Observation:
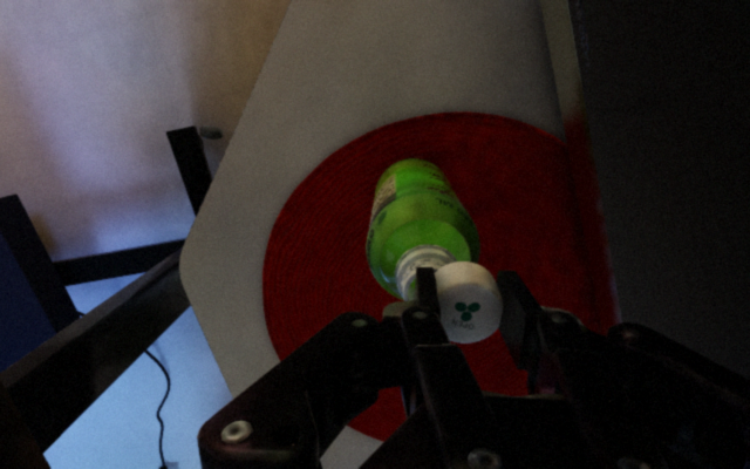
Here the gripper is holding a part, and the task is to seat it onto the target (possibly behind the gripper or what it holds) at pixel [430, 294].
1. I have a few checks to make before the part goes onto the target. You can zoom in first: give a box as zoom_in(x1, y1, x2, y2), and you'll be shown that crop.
zoom_in(350, 210, 550, 410)
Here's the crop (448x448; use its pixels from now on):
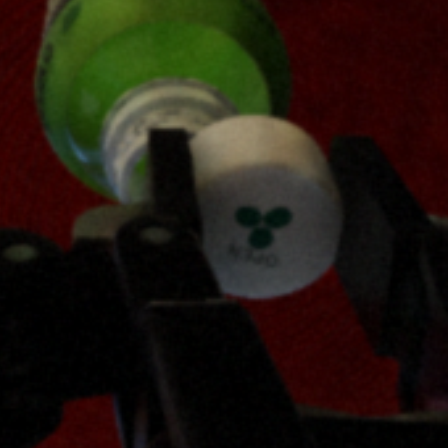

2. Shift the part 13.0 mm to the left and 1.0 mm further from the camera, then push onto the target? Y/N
No. Swing the part's rear end 2 deg to the right and 6 deg nearer to the camera, pivoting on its leading end. Then make that move, and slide it straight on.

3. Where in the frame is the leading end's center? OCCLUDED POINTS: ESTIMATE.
x=248, y=180

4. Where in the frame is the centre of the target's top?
x=181, y=188

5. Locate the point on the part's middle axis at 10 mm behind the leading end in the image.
x=255, y=210

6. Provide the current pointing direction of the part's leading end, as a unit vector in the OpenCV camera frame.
[0.06, -0.42, 0.91]

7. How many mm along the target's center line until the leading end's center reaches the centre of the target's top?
5.3 mm

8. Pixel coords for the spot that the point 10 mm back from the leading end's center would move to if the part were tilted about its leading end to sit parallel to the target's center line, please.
x=256, y=205

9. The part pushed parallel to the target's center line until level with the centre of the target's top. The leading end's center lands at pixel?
x=244, y=168
